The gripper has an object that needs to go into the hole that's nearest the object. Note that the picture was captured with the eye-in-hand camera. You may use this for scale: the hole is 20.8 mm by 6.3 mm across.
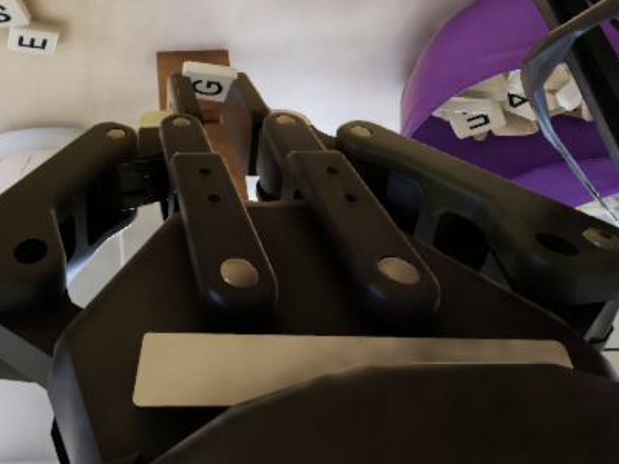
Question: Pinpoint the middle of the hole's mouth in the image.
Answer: (199, 116)
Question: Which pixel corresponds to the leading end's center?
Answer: (204, 95)
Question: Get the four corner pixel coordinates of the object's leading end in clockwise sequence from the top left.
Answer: (180, 86), (229, 93), (229, 104), (179, 96)
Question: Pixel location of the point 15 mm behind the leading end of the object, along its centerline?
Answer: (209, 74)
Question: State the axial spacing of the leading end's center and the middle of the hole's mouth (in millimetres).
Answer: 14.8 mm
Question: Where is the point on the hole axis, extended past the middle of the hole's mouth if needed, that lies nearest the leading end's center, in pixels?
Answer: (202, 102)
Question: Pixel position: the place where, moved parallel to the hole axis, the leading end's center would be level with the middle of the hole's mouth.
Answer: (200, 109)
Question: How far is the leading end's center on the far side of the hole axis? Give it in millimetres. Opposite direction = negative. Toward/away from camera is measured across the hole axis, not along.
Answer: 3.3
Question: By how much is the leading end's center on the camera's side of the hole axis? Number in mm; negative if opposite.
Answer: -3.3
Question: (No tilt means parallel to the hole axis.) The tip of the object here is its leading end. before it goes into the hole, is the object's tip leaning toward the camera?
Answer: yes
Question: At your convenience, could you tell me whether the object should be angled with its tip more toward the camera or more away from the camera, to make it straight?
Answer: Away
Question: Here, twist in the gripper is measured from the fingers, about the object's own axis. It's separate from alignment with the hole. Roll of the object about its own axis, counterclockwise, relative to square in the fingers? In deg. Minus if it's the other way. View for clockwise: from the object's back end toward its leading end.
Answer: -11
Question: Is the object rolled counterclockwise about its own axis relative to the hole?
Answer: no
